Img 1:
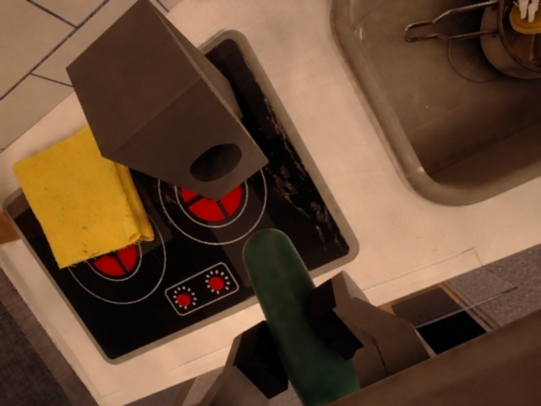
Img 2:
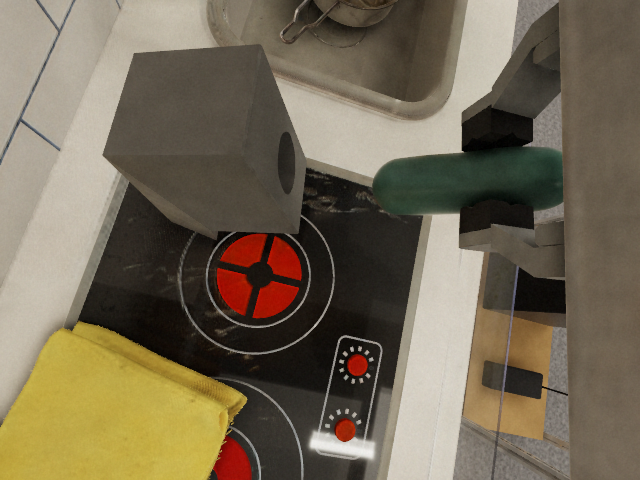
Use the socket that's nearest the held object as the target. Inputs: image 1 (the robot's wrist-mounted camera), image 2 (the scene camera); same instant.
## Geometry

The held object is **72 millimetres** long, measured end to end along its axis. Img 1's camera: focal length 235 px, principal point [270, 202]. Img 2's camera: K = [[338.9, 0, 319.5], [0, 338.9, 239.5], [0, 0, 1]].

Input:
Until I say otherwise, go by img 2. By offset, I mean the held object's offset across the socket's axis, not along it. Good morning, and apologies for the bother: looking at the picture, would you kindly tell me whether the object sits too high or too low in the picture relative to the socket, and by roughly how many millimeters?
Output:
Too low, by 10.3 mm
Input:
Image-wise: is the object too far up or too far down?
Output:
Too far down
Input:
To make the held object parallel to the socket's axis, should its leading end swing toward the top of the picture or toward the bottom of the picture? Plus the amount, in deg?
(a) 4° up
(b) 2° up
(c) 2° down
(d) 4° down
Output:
a
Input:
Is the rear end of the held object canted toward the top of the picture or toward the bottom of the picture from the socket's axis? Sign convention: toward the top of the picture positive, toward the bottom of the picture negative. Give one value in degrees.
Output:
4
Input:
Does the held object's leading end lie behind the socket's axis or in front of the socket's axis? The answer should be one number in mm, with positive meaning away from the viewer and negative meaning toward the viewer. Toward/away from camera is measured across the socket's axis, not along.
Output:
10.8
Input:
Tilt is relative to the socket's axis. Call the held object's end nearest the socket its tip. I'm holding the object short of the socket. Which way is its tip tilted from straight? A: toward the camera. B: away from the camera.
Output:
B
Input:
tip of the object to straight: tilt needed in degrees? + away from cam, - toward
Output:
-13°
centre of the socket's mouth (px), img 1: [217, 163]
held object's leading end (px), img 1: [259, 233]
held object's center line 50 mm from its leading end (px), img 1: [311, 346]
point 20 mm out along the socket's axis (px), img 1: [238, 197]
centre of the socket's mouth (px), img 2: [287, 162]
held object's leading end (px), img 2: [373, 188]
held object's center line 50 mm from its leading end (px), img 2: [506, 181]
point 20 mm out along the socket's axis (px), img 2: [335, 162]
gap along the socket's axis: 34.8 mm
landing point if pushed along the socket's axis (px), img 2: [294, 187]
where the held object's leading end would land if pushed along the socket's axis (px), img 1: [224, 177]
